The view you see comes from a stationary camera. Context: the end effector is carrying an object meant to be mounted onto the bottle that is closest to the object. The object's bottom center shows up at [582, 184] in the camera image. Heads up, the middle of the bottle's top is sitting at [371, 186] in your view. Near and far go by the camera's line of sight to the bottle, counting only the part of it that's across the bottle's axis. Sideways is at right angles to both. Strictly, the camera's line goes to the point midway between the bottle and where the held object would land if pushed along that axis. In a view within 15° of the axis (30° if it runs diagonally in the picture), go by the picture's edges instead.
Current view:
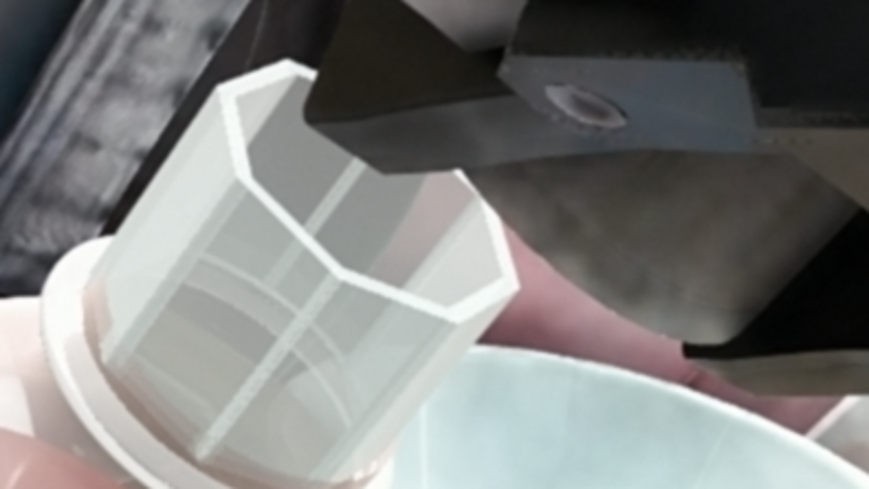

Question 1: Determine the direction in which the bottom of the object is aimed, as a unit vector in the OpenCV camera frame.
[-0.56, 0.58, 0.59]
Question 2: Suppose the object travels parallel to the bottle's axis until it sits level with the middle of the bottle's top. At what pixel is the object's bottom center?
[527, 249]
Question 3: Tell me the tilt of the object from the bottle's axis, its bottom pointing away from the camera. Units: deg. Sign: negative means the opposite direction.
-3.4
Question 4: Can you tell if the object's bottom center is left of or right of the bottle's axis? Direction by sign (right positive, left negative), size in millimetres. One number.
12.2
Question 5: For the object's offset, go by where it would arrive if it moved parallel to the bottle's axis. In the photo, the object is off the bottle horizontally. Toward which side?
The right side
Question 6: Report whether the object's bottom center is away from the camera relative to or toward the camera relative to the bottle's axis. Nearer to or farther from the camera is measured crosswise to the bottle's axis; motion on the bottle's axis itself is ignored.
Away
